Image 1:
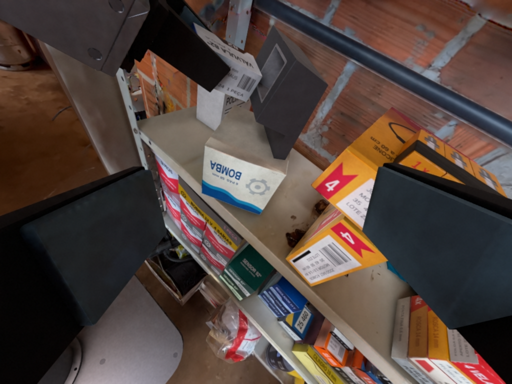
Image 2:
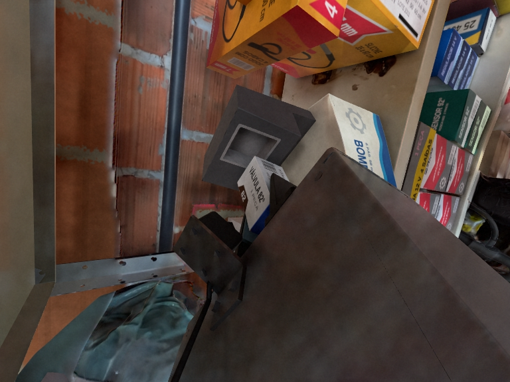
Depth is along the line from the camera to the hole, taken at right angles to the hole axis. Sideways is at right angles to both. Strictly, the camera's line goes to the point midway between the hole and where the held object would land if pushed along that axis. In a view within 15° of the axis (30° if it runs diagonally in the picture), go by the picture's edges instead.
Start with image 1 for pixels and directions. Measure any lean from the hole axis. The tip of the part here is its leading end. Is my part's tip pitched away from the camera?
Yes.
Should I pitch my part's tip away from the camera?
No.
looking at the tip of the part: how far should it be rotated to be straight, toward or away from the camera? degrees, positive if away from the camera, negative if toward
-13°
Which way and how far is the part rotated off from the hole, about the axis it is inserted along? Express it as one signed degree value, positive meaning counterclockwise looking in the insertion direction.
-5°
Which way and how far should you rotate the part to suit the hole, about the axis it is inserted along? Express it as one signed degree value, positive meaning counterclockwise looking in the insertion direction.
+5°
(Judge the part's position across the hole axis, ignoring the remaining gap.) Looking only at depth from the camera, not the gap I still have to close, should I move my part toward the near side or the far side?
Toward the near side.
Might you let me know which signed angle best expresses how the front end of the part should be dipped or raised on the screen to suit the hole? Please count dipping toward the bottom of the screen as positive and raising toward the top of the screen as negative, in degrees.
+3°
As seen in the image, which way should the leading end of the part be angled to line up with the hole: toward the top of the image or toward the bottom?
bottom
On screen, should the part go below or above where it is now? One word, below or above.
above
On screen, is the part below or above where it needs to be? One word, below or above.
below
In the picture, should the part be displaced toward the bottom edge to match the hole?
No
